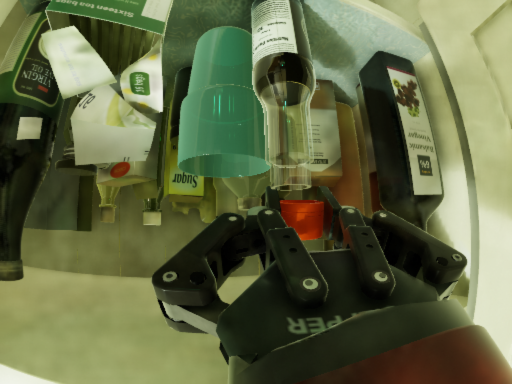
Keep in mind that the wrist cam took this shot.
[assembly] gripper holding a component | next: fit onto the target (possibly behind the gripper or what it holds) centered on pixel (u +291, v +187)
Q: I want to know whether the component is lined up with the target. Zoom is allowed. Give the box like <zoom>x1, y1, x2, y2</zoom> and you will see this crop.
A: <zoom>260, 160, 360, 260</zoom>
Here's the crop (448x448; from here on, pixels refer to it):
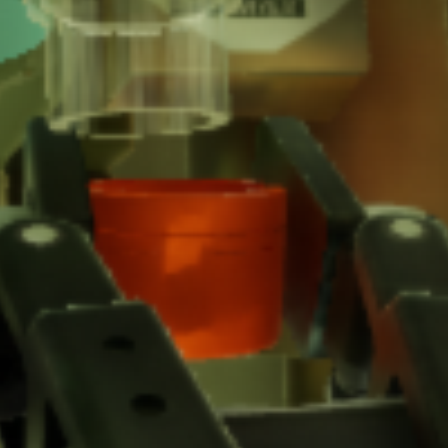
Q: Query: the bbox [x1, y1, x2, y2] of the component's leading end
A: [70, 178, 285, 194]
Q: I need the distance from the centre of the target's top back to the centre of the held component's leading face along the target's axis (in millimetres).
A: 8.5 mm
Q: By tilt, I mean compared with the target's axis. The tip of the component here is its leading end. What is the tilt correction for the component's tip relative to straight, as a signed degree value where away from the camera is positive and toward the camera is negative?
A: +10°
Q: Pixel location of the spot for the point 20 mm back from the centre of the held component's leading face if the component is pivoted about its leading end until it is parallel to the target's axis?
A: [182, 323]
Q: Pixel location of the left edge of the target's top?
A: [47, 127]
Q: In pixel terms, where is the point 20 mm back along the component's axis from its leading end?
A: [175, 320]
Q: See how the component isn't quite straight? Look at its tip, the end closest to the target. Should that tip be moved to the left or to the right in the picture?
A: Left
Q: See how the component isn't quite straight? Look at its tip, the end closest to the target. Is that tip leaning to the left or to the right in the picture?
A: Right
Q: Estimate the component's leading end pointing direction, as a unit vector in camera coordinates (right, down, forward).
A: [0.00, -1.00, -0.04]
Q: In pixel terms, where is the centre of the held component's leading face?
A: [178, 185]
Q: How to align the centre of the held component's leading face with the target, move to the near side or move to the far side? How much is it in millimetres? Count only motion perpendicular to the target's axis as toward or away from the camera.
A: Unclear from this view: probably between 9.0 mm to the near side and 9.0 mm to the far side. I'd look again from closer, or from another side.
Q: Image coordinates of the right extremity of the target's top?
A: [231, 119]
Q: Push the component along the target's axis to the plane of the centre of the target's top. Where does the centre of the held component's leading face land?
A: [175, 127]
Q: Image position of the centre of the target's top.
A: [139, 123]
